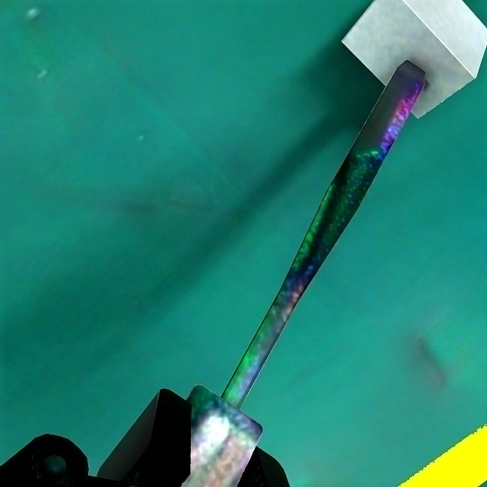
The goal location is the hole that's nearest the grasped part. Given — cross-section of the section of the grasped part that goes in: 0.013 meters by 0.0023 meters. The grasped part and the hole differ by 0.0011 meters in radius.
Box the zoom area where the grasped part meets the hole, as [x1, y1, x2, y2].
[330, 0, 480, 150]
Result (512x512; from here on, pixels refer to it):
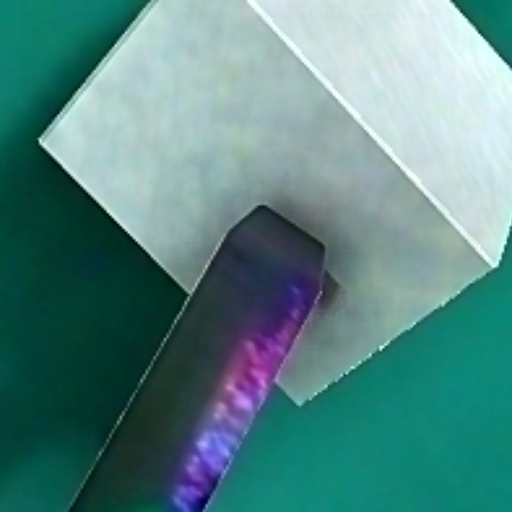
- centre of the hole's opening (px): [294, 268]
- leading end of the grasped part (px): [289, 230]
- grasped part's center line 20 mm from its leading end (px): [238, 323]
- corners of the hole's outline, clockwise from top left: [236, 238], [268, 209], [353, 299], [320, 324]
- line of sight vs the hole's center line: 26 degrees
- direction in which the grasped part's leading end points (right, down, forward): [0.51, -0.75, 0.42]
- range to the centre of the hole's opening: 16.8 cm
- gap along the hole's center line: 1 mm
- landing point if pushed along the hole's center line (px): [292, 226]
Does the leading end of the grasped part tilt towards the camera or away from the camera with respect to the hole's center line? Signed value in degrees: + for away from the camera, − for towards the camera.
-4
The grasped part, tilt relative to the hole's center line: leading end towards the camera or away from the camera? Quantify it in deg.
4 degrees towards
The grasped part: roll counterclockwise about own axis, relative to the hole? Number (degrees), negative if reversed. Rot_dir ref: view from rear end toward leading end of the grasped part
10
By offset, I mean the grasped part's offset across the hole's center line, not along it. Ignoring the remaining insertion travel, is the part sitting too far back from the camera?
No.
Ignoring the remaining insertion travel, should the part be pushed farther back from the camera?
Yes.
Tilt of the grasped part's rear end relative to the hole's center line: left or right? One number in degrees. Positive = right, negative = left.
0
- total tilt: 4 degrees
